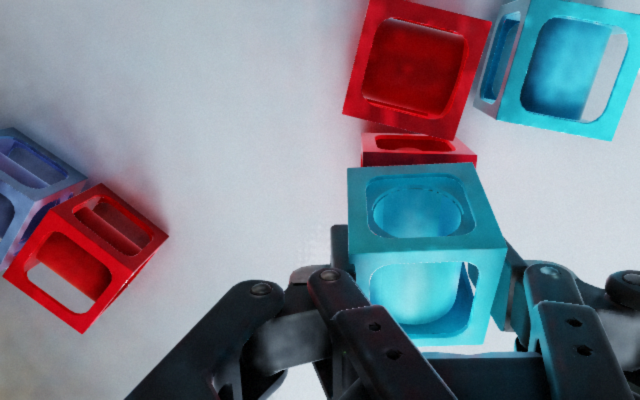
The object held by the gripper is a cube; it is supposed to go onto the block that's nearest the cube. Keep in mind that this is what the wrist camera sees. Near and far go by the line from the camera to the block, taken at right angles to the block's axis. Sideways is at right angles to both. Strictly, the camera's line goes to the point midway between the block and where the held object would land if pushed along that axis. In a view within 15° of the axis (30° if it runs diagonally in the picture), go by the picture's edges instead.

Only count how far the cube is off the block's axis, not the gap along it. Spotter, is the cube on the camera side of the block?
Yes

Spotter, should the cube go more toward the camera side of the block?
No

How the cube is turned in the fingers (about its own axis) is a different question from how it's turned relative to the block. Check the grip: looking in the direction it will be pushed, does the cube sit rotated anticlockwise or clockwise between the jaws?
It sits rotated anticlockwise between the jaws.

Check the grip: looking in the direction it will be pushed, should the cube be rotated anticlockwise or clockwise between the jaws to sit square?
It should be rotated clockwise between the jaws.

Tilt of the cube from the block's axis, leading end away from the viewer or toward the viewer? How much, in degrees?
19 degrees toward

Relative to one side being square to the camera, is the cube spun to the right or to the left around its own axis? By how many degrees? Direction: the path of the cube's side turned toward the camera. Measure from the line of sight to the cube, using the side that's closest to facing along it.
13 degrees right

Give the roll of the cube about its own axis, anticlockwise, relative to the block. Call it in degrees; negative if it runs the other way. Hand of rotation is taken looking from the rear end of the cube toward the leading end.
2

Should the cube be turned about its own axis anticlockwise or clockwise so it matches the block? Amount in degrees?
2 degrees clockwise
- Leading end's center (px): (405, 213)
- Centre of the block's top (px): (416, 207)
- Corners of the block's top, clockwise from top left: (362, 152), (478, 153), (467, 259), (359, 257)
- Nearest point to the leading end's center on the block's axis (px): (419, 216)
